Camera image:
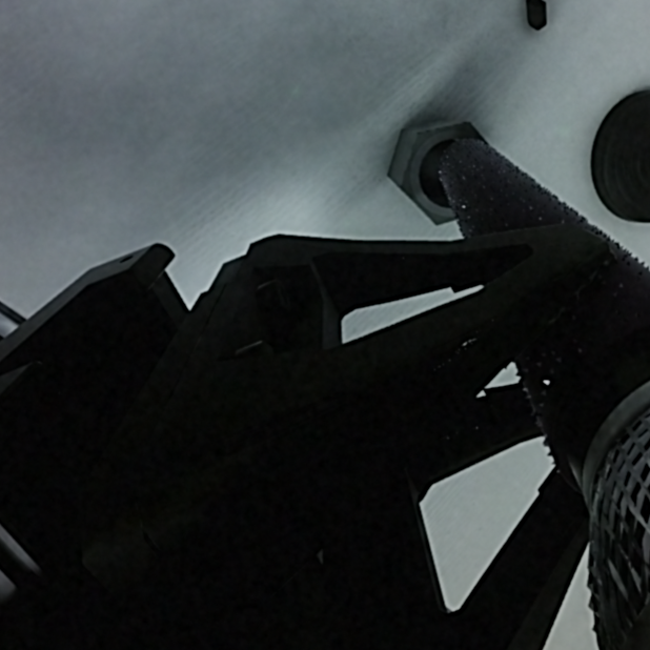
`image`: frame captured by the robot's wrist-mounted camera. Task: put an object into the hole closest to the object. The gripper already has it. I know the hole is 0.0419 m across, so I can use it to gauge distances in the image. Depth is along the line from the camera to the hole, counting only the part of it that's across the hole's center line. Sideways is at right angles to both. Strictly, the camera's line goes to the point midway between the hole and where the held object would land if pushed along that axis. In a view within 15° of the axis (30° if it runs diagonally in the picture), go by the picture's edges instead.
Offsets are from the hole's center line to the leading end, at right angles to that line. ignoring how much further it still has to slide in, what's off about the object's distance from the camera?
it's too far
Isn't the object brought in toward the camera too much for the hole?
No
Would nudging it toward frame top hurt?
Yes
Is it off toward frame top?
Yes
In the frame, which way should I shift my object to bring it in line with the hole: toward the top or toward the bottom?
bottom
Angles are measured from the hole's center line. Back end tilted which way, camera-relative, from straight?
Toward the camera.
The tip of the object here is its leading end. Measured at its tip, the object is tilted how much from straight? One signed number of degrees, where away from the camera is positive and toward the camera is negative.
+6°
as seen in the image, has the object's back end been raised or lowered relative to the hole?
it's been lowered.
